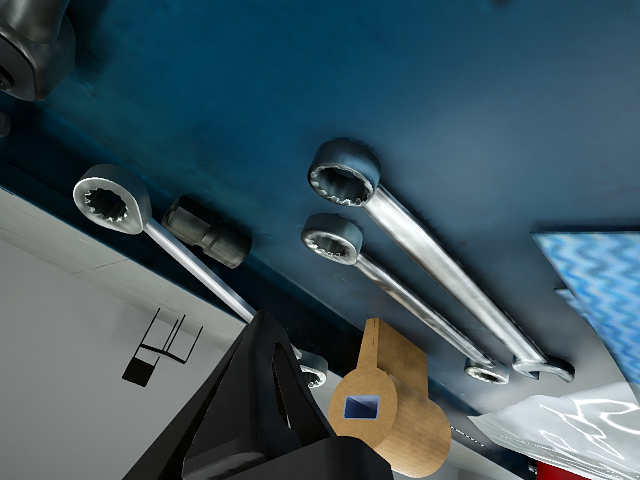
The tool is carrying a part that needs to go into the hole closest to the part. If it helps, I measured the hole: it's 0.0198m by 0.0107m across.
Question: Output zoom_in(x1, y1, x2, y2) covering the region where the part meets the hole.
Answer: zoom_in(260, 330, 410, 480)
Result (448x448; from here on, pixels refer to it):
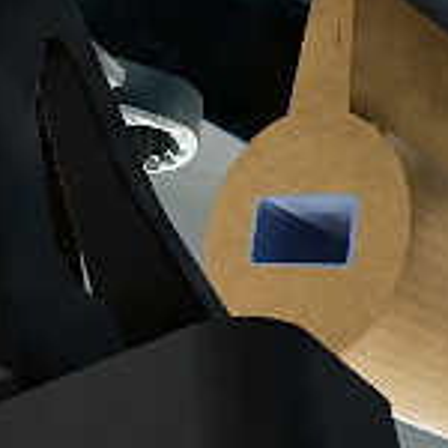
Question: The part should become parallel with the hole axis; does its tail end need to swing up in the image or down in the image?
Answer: down
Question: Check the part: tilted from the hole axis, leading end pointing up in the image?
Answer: no
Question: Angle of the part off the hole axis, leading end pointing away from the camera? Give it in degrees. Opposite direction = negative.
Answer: 2
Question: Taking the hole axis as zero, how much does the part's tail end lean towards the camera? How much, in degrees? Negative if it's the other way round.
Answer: 2
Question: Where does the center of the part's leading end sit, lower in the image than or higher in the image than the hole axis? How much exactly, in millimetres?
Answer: higher, 2 mm
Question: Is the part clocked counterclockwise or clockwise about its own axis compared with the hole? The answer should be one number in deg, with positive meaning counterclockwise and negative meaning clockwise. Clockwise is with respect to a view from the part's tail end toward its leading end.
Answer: 14
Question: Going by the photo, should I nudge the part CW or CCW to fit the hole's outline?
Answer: Nudge it 14° CW.
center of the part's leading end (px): (174, 148)
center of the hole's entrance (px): (301, 230)
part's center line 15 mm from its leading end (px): (119, 99)
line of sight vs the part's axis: 44 degrees
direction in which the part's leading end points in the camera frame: [0.54, 0.65, 0.54]
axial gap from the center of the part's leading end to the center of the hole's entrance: 35 mm
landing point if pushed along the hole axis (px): (309, 219)
